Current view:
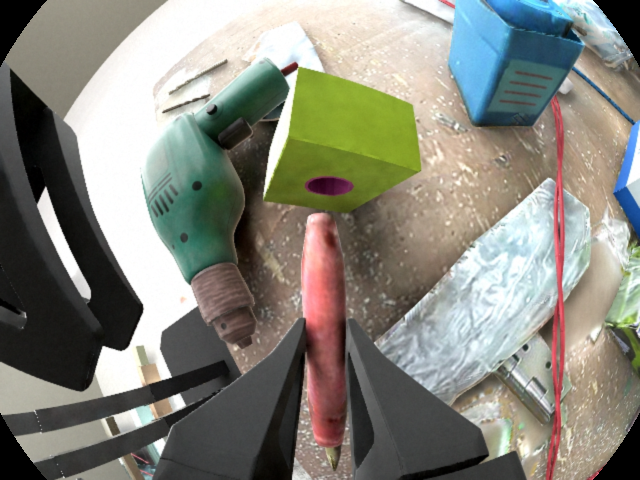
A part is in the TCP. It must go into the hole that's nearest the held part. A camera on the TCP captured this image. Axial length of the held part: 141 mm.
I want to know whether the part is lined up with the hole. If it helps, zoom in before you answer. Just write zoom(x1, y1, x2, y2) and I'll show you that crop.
zoom(200, 120, 430, 350)
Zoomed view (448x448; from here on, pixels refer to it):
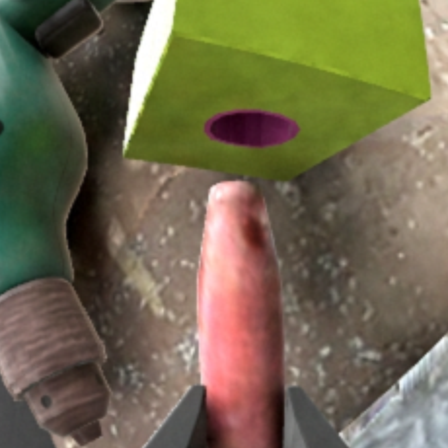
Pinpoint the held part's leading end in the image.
[235, 188]
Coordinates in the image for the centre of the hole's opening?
[250, 130]
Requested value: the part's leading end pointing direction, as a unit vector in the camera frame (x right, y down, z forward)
[-0.03, -0.98, 0.18]
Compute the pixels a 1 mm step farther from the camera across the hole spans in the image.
1.5
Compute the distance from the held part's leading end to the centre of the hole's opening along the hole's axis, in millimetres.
15.5
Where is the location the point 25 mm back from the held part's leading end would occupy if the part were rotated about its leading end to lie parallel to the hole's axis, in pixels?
[229, 292]
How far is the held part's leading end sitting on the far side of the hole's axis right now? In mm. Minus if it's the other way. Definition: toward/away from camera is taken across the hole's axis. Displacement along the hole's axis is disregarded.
+0.1
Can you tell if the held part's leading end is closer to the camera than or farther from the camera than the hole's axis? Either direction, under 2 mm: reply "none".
none
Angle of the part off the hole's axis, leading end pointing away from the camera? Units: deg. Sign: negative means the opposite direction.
+1
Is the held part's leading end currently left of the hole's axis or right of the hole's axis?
Left
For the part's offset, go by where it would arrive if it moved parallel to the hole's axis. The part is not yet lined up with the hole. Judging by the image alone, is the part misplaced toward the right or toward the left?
Toward the left
